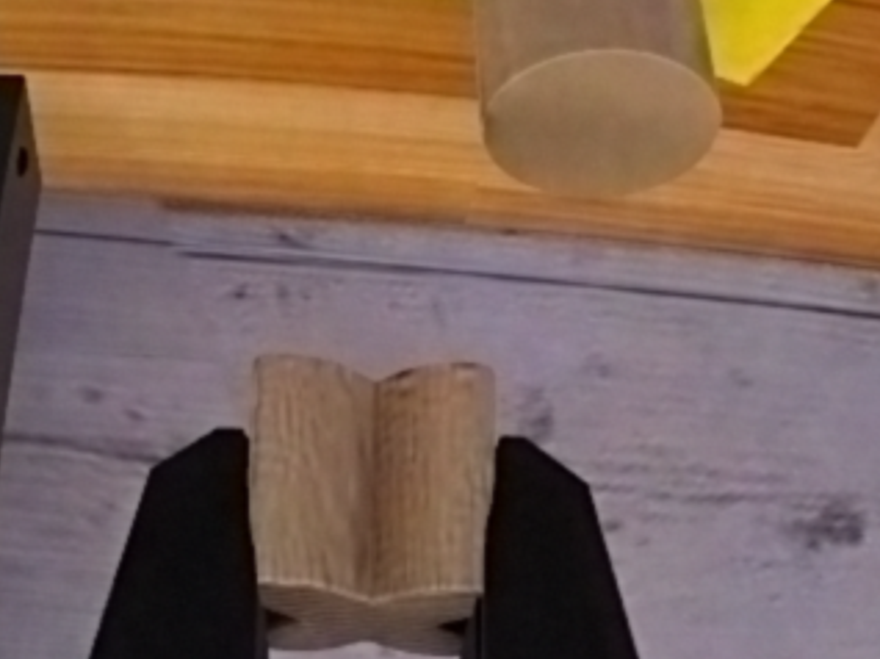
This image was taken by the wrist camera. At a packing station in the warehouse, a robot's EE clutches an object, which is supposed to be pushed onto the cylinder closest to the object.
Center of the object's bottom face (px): [372, 409]
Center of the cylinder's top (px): [601, 131]
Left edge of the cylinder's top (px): [478, 134]
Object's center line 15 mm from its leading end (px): [368, 536]
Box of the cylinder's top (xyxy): [481, 52, 722, 200]
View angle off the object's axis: 65°
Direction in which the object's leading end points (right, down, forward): [0.04, -0.92, 0.38]
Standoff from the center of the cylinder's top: 3.20 cm
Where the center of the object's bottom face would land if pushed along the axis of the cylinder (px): [375, 174]
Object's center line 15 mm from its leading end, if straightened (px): [369, 536]
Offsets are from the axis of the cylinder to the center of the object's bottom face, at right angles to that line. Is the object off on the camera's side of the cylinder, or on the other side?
the other side
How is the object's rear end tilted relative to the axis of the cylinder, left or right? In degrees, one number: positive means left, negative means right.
0
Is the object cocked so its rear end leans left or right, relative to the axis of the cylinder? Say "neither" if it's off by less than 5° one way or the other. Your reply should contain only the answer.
neither
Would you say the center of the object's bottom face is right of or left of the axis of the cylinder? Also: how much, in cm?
2.73 cm left
